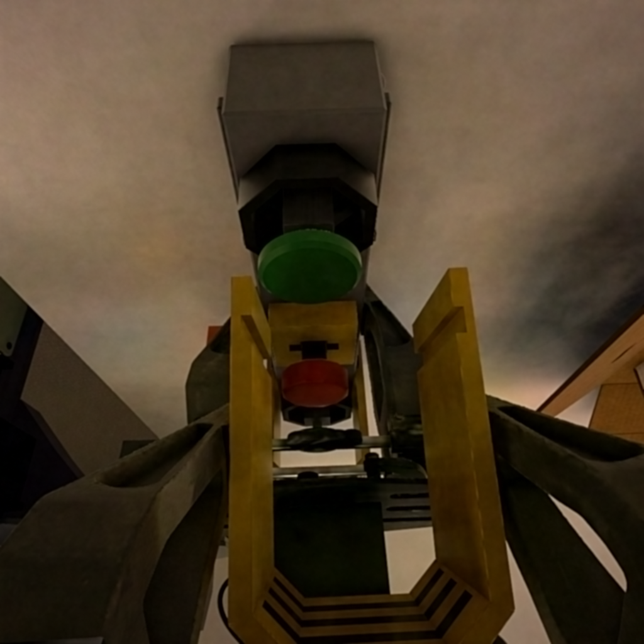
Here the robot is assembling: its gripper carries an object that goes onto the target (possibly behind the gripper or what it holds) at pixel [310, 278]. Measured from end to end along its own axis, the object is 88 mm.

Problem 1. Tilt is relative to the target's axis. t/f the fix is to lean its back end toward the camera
true
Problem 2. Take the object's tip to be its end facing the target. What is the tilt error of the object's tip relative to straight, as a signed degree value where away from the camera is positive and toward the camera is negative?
-14°
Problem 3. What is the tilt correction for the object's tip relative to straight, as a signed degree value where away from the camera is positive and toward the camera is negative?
+14°
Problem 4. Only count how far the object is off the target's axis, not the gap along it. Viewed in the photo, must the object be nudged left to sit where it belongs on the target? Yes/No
Yes
